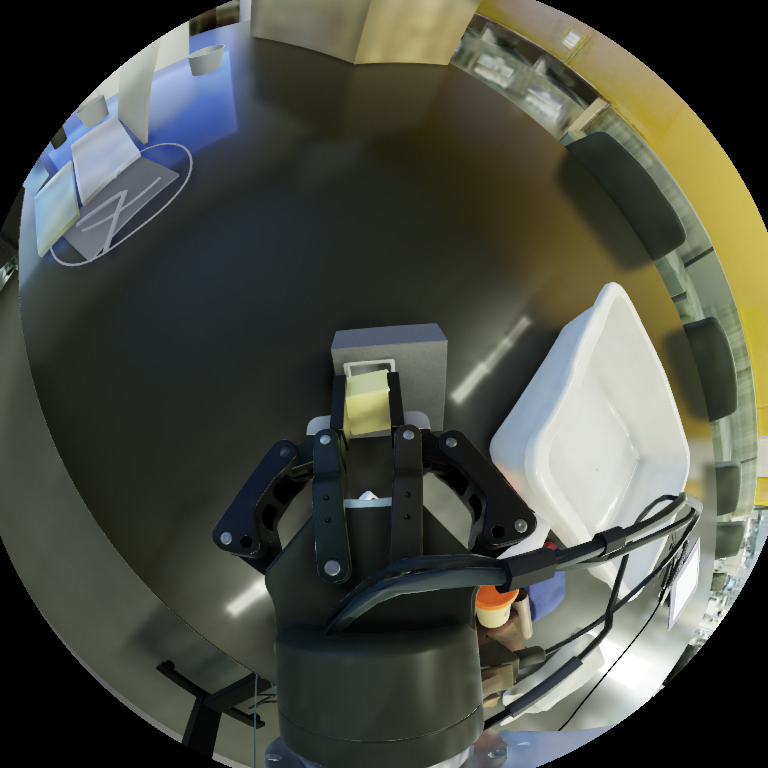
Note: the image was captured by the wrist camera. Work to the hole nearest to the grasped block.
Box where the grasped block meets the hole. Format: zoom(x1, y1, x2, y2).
zoom(320, 320, 430, 430)
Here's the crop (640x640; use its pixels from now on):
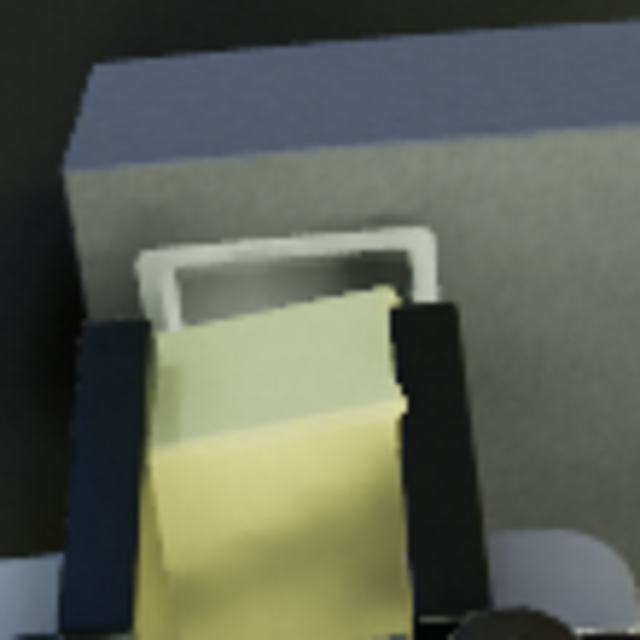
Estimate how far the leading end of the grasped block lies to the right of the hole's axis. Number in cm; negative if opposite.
-0.1
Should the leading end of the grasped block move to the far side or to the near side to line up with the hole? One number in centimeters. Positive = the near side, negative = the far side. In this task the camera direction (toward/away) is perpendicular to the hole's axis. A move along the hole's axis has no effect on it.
-0.5
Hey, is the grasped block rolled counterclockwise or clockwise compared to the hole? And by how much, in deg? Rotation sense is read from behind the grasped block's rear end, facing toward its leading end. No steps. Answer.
8.0 degrees counterclockwise
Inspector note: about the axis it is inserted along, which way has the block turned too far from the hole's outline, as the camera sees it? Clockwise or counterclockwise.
counterclockwise
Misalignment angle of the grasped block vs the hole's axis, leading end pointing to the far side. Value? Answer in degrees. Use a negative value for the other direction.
-1.5
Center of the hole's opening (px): (296, 363)
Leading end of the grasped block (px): (290, 417)
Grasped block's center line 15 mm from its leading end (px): (289, 504)
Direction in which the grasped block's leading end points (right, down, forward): [-0.04, -0.54, 0.84]
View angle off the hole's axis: 31.2 degrees
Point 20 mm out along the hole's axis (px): (297, 461)
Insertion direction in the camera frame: [-0.04, -0.52, 0.85]
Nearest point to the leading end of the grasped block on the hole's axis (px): (297, 458)
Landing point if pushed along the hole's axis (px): (290, 324)
